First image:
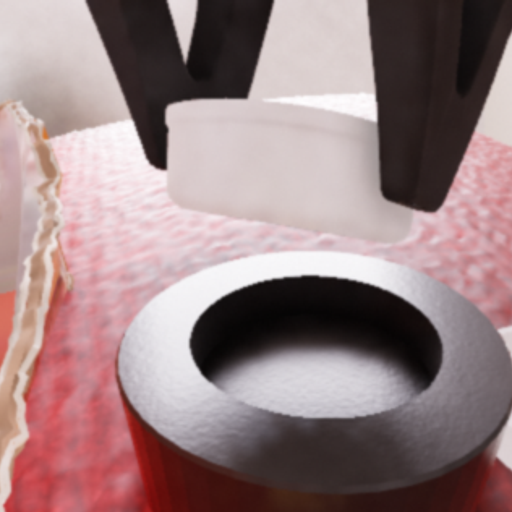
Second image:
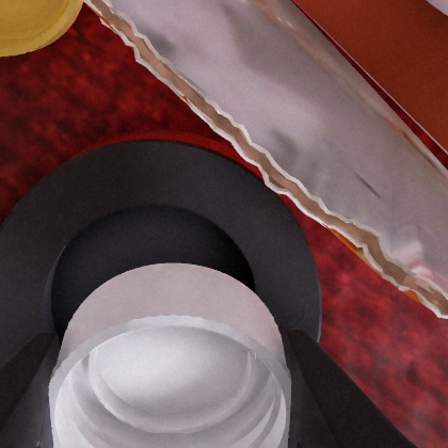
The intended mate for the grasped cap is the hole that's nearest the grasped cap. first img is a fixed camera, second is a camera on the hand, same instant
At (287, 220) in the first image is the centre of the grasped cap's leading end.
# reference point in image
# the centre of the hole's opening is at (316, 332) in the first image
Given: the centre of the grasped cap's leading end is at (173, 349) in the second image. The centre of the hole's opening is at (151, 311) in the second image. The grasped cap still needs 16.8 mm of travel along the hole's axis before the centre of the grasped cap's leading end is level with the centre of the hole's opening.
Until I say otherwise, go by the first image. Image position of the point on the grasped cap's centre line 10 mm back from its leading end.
(294, 150)
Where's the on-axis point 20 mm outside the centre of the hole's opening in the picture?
(312, 204)
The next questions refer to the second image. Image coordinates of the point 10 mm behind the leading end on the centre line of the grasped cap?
(171, 399)
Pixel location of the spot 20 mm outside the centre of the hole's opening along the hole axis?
(143, 354)
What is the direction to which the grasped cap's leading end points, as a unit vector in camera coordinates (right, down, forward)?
[-0.03, -0.34, 0.94]
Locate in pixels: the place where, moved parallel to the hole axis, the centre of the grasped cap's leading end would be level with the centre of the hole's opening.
(175, 313)
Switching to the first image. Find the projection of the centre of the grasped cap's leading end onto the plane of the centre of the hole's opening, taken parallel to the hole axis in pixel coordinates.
(293, 323)
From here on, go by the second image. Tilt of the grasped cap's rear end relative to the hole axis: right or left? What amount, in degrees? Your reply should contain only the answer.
right, 2.5 deg
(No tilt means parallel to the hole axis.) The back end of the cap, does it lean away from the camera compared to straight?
Yes
